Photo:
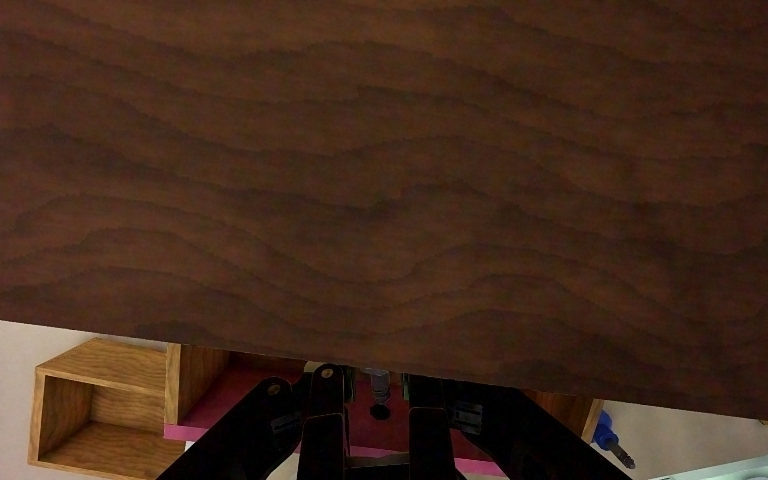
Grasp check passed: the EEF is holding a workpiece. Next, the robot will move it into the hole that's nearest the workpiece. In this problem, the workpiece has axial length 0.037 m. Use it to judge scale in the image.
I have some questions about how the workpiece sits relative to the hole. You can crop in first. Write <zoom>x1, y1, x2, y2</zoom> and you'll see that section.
<zoom>320, 340, 430, 450</zoom>
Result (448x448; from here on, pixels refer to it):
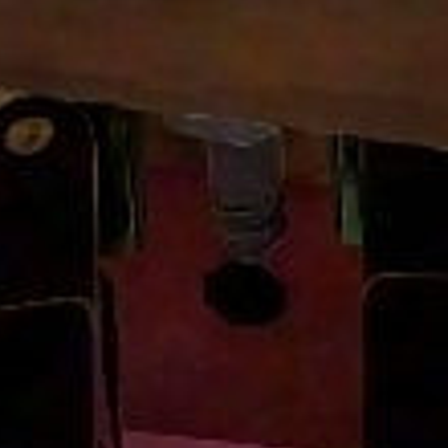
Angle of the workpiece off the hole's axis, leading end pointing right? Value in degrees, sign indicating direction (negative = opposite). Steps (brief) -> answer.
Leading end at (252, 252)
10 mm back along its center line: (247, 185)
If it were straight, that would be at (264, 185)
The difference has a component of 17.0 px left
At about 7.68 px/mm, that's 17.0 / 7.68 = 2.2 mm
Its rear end leans asin(2.2 / 10) = 13° that way, so its leading end points right
Answer: +13
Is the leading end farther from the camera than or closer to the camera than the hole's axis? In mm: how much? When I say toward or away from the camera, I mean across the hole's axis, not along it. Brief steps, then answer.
Leading end at (252, 252), hole at (246, 288)
Gap along the axis ≈ 9.1 mm
Pushed straight in, it lands at (241, 311)
Its miss has a component of 23.7 px closer to the camera
Scale that way ≈ 5.59 px/mm
Offset = 23.7 / 5.59 = 4.2 mm
Answer: 4.2 mm closer
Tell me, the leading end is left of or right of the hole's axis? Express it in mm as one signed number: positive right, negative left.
0.0
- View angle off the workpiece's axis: 50 degrees
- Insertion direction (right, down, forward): [-0.16, 0.97, 0.17]
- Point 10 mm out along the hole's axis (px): (257, 224)
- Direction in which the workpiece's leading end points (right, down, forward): [0.06, 0.98, 0.18]
